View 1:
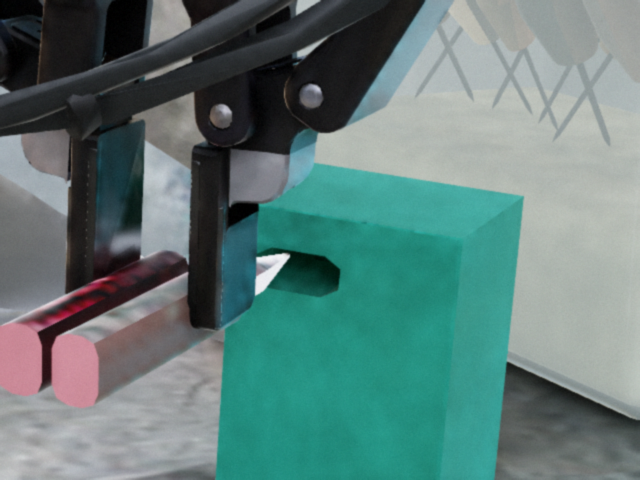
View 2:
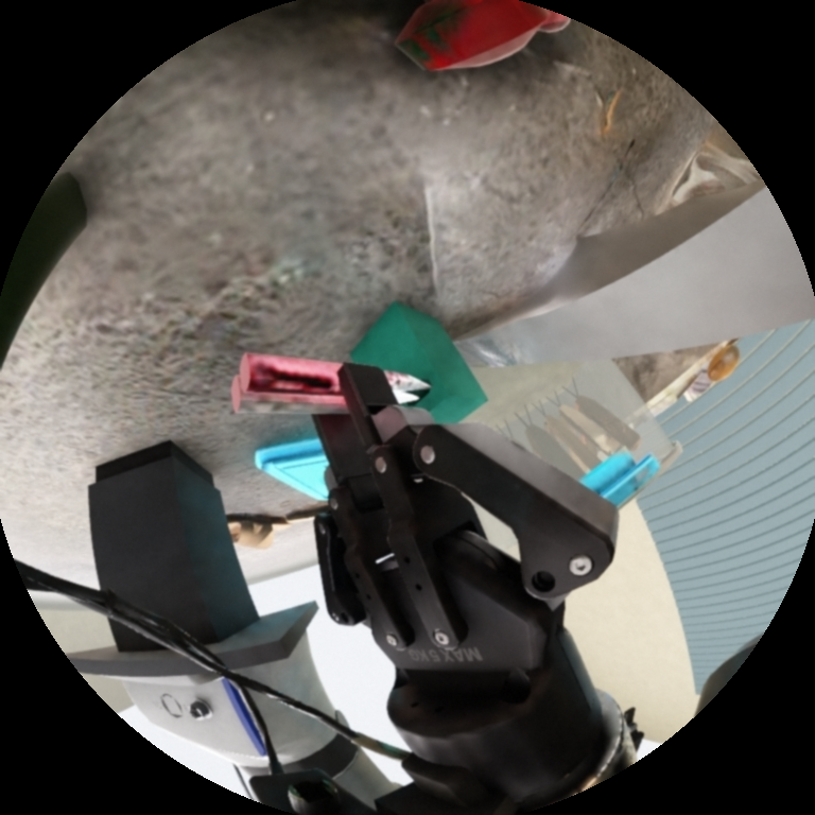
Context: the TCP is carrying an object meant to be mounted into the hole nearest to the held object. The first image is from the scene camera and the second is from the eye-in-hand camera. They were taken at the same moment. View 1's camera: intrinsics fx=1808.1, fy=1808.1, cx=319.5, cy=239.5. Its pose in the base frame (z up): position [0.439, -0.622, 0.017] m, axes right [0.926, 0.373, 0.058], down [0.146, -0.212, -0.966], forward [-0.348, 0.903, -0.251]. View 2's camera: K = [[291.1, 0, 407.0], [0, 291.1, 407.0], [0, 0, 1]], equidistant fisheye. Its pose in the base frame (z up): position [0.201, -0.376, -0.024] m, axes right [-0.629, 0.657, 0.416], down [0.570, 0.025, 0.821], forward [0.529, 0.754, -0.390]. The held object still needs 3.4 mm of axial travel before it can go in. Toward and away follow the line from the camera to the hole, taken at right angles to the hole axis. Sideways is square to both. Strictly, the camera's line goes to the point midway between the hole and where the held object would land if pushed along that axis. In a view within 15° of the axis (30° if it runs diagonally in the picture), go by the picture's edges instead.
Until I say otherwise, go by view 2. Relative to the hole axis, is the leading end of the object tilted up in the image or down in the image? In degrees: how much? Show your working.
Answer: Leading end at (424, 392)
50 mm back along its center line: (358, 387)
If it were straight, that would be at (357, 386)
The difference has a component of 1.1 px down in the image
At about 2.19 px/mm, that's 1.1 / 2.19 = 0.5 mm
Its back end leans asin(0.5 / 50) = 1° that way, so its leading end points up in the image
Answer: 1 degree up
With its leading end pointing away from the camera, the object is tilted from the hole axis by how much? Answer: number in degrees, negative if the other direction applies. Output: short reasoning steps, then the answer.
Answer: If it were straight, the object would be seen about 38° from end-on
It's seen about 38° from end-on
Its back end leans 38 - 38 = 0°
Answer: 0
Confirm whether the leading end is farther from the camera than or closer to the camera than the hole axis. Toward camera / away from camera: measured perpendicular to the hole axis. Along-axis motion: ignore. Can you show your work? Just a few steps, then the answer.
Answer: View 2: leading end at (424, 392), hole at (417, 392)
View 1: leading end at (267, 251), hole at (296, 272)
Let g be the gap along the axis, d the offset away from view 2's camera, and s the offset downward in view 2
s ≈ -0.4 mm
In view 2 it looks -4.0 mm out along the axis: 0.63 g + 0.77 d = -4.0
In view 1 it looks -7.7 mm across the axis (down is positive): 0.98 d - 0.21 s = -7.7
Solving: g = 3.4 mm, d = -7.9 mm
Answer: closer
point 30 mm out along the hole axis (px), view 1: (244, 303)
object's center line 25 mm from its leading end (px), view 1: (222, 274)
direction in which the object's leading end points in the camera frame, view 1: [0.37, -0.20, 0.91]
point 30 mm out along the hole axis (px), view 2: (382, 389)
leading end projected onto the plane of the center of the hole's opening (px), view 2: (428, 393)
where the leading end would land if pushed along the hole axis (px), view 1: (273, 248)
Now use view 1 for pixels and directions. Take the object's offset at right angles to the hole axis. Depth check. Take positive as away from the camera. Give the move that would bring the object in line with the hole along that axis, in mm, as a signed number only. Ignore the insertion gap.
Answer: -2.2
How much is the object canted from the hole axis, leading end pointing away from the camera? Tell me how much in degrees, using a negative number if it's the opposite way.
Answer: 0
